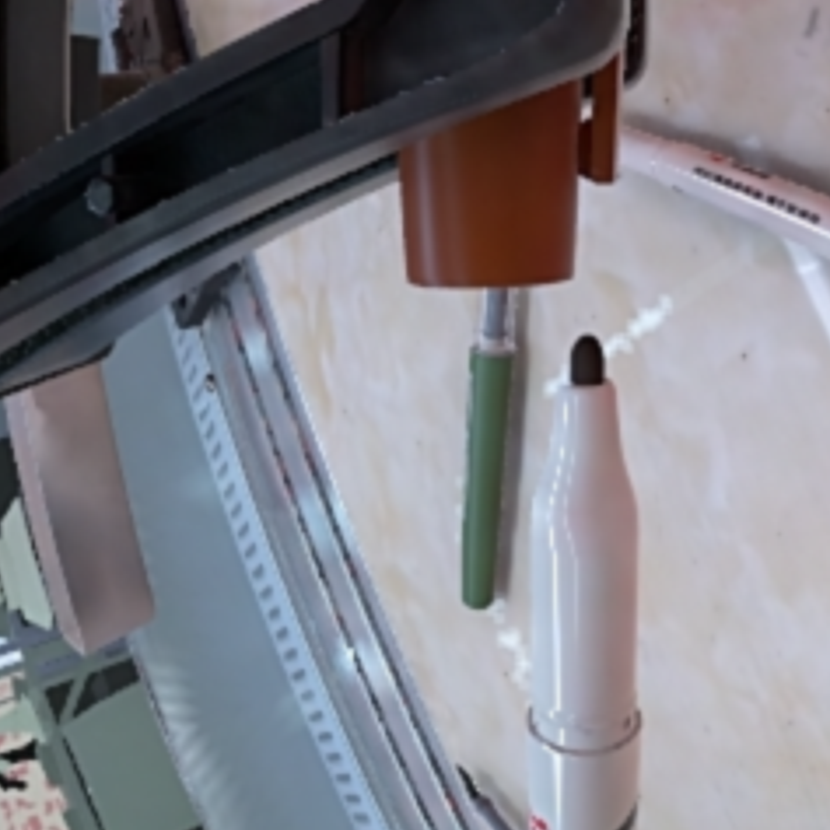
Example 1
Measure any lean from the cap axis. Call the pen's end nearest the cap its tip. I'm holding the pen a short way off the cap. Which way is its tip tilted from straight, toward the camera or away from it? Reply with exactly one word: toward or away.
toward
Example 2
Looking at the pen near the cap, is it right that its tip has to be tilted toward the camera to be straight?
No
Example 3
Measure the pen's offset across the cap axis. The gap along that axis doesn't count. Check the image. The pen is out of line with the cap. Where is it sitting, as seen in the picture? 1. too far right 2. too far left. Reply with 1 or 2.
1
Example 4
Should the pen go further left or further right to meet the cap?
left
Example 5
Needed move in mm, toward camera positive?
3.2 mm
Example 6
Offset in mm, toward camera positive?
-3.2 mm
